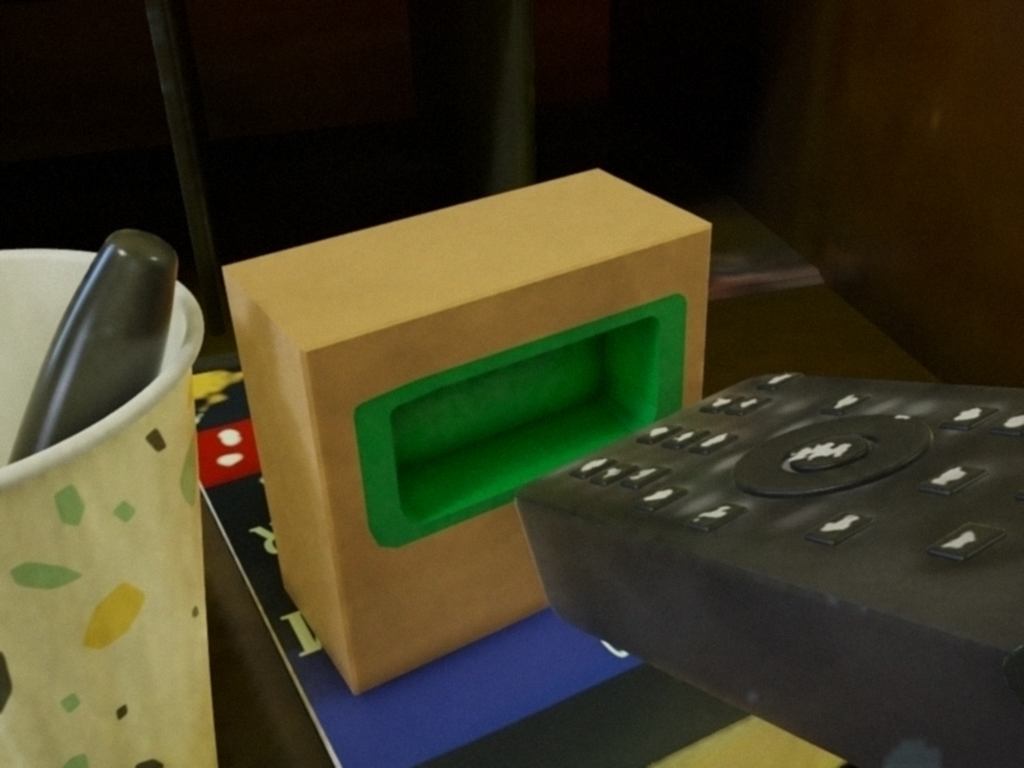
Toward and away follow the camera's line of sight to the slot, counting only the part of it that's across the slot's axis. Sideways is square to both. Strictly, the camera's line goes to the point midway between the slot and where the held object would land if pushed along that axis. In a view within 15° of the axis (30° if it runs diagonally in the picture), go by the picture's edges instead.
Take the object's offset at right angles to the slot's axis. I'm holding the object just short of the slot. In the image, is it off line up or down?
up
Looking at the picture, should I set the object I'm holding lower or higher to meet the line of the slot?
lower
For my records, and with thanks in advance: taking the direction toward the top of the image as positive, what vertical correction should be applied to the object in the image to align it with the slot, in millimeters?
-4.3 mm
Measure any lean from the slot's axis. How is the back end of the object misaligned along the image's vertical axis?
Tilted up
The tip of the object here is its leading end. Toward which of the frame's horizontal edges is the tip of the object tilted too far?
Toward the bottom edge
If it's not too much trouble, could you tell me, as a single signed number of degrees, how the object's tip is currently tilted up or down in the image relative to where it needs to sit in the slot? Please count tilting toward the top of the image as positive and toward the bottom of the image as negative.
-14.2°
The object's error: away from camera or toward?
Away from the camera.
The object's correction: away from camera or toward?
Toward the camera.
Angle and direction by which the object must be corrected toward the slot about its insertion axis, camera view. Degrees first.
3.9° clockwise
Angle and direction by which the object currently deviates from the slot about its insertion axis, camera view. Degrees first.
3.9° counterclockwise
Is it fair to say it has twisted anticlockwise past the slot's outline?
Yes
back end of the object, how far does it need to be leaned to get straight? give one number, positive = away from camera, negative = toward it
+19.2°
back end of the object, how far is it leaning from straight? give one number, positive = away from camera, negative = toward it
-19.2°
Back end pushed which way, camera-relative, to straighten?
Away from the camera.
